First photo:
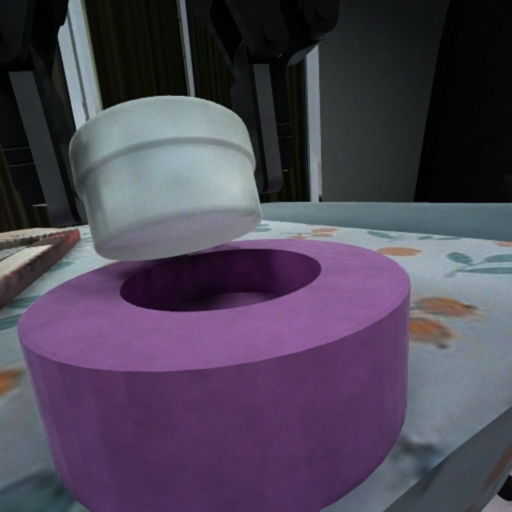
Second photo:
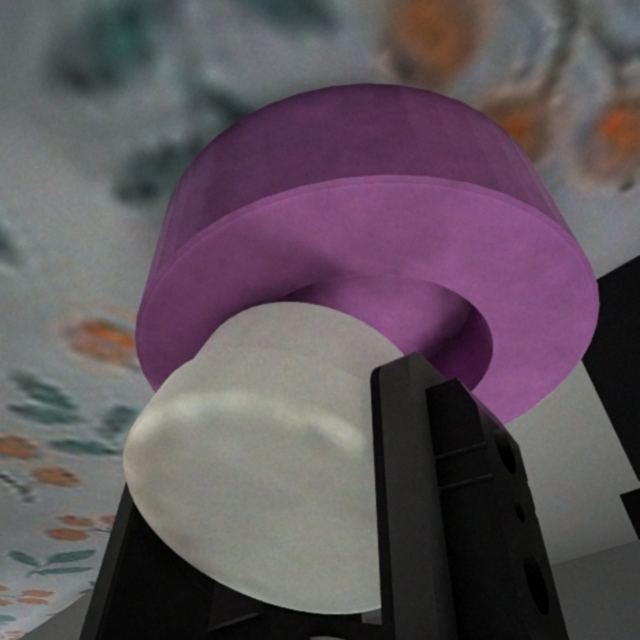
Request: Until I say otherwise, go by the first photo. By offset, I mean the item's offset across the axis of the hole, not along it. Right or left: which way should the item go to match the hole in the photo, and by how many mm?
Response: Right, 10.0 mm

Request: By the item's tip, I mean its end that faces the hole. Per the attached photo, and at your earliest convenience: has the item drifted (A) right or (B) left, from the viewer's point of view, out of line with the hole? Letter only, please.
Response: B

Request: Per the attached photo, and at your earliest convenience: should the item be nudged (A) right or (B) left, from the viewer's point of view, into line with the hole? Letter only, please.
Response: A

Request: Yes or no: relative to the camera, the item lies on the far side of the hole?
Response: Yes

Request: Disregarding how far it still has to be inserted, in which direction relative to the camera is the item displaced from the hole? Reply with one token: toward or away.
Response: away

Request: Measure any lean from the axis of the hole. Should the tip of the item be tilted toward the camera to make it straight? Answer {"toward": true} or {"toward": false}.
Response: {"toward": false}

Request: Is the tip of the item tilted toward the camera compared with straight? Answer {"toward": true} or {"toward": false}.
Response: {"toward": true}

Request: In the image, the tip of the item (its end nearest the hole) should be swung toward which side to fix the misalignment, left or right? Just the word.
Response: left
